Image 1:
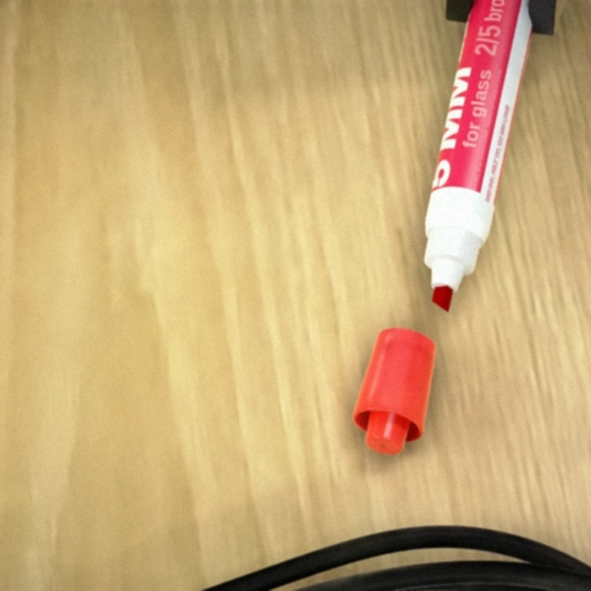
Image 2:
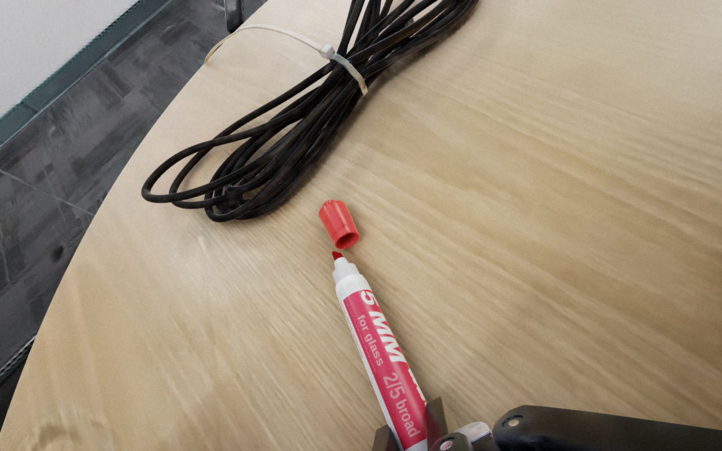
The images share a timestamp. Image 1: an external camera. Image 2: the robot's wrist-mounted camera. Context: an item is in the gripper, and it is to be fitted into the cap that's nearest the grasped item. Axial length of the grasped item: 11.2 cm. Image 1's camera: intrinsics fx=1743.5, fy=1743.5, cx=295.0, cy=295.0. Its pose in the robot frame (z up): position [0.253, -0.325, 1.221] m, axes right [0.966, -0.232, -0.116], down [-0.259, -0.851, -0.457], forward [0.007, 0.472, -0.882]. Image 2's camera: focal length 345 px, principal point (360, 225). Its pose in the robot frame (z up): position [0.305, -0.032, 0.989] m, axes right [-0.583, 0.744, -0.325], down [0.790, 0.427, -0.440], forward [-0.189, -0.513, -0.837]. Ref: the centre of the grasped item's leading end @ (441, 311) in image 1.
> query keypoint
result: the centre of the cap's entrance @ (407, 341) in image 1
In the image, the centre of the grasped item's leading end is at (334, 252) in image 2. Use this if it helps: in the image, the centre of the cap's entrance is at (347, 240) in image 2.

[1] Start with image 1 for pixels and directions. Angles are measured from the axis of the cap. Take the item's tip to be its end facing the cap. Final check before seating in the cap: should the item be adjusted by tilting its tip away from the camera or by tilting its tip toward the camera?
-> It should be adjusted by tilting its tip 3° toward the camera.

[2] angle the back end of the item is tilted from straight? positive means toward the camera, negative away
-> +3°
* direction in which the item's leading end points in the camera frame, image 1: [-0.22, 0.90, -0.37]
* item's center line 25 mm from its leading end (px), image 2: (351, 290)
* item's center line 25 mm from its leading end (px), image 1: (460, 222)
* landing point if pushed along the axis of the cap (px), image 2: (330, 242)
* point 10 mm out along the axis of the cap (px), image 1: (415, 306)
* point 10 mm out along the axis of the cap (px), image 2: (354, 254)

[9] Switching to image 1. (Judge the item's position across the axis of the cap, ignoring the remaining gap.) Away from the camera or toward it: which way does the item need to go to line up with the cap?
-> away
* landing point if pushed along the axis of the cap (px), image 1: (436, 334)

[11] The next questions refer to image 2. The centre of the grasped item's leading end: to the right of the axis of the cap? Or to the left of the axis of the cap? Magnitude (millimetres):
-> 9.0 mm left

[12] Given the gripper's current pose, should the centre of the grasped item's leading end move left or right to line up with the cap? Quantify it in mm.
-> 9.0 mm right
